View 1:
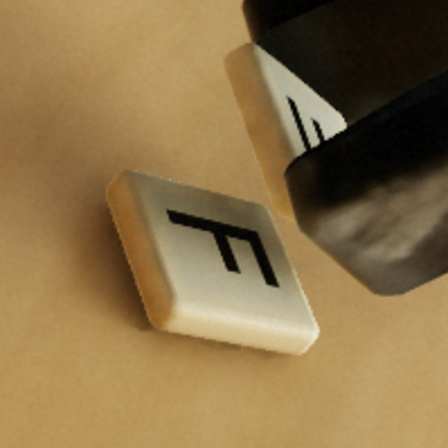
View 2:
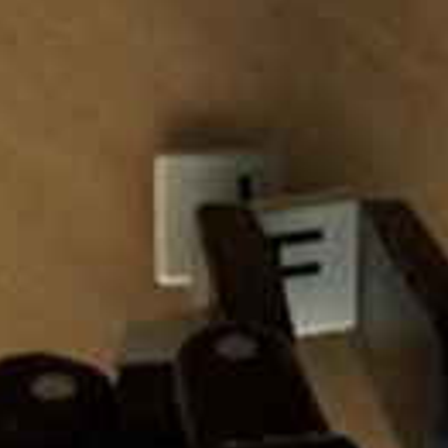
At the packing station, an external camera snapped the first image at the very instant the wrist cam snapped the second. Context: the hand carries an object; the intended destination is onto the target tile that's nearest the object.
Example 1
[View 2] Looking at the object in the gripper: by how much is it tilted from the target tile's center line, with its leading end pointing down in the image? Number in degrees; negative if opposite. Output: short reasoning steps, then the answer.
Leading end at (293,260)
10 mm back along its center line: (308,288)
If it were straight, that would be at (318,260)
The difference has a component of 27.1 px down in the image
At about 7.93 px/mm, that's 27.1 / 7.93 = 3.4 mm
Its back end leans asin(3.4 / 10) = 20° that way, so its leading end points up in the image
Final answer: -20
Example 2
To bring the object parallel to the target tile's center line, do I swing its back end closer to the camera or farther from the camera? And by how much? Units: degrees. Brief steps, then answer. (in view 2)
Leading end at (293,260)
10 mm back along its center line: (308,288)
If it were straight, that would be at (318,260)
The difference has a component of 10.8 px closer to the camera
At about 7.42 px/mm, that's 10.8 / 7.42 = 1.5 mm
Its back end leans asin(1.5 / 10) = 9° that way, so its leading end points farther from the camera
Final answer: Farther, 9°
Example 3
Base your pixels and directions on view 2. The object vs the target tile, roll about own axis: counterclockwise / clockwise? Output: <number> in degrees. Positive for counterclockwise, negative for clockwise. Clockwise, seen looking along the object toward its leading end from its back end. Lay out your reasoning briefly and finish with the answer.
Across its leading end, its midline runs from (225,270) to (361,250)
Matched to the target tile, that would run from (224,260) to (361,261)
So it's rolled about 9° counterclockwise
Final answer: 9
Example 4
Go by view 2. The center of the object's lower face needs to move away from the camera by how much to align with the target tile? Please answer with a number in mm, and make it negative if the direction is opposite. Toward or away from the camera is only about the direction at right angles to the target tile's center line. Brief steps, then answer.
View 2: leading end at (293,260), target tile at (224,215)
View 1: leading end at (290,162), target tile at (224,250)
Let g be the gap along the axis, d the offset away from view 2's camera, and s the offset downward in view 2
s ≈ 6.9 mm
In view 2 it looks 8.3 mm out along the axis: 0.27 g + 0.96 d - 0.07 s = 8.3
In view 1 it looks 11.3 mm out along the axis: 0.84 g + 0.37 d + 0.39 s = 11.3
Solving: g = 7.1 mm, d = 7.2 mm
Final answer: -7.2
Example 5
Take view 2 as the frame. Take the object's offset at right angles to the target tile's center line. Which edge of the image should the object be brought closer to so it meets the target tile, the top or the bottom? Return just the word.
top
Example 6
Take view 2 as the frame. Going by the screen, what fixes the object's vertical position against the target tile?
Bring it higher
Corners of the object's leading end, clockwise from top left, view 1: (214,53), (307,115), (361,264), (272,215)
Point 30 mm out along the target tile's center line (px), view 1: (398,36)
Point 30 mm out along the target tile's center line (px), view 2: (291,205)
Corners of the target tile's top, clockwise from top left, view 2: (157,147), (286,148), (290,282), (159,284)
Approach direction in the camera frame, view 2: [-0.19, 0.13, 0.97]
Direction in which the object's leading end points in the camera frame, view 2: [-0.06, -0.23, 0.97]
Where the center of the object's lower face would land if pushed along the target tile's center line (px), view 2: (277,261)
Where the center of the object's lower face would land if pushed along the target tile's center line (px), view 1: (253,208)
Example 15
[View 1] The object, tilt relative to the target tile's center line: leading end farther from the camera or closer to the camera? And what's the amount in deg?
Closer, 9°
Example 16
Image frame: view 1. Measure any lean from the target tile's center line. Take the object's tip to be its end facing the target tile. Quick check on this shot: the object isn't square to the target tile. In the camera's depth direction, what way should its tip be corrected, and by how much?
Away from the camera, 9°
